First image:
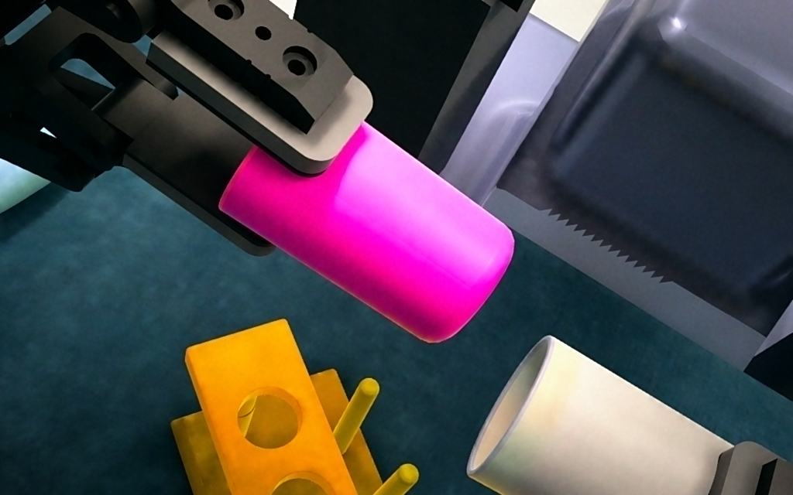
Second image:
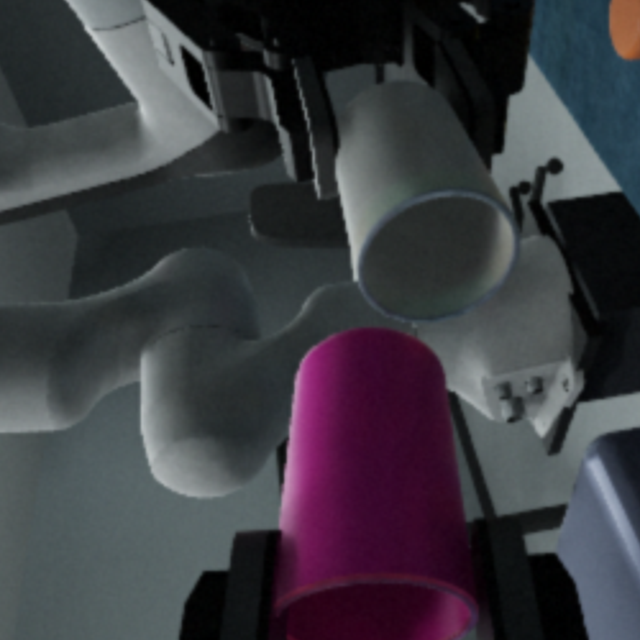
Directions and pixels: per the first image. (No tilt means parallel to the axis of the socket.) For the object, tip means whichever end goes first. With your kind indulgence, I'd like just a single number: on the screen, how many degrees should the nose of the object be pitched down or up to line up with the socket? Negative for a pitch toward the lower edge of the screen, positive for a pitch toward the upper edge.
+5°
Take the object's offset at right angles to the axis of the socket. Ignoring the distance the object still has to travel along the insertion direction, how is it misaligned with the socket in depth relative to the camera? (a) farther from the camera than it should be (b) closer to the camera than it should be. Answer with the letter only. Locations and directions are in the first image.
b
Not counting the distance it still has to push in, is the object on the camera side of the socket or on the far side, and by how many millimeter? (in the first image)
On the camera side, 12 mm.
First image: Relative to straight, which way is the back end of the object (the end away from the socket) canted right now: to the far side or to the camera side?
Camera side
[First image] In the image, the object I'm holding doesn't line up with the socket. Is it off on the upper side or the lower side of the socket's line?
upper
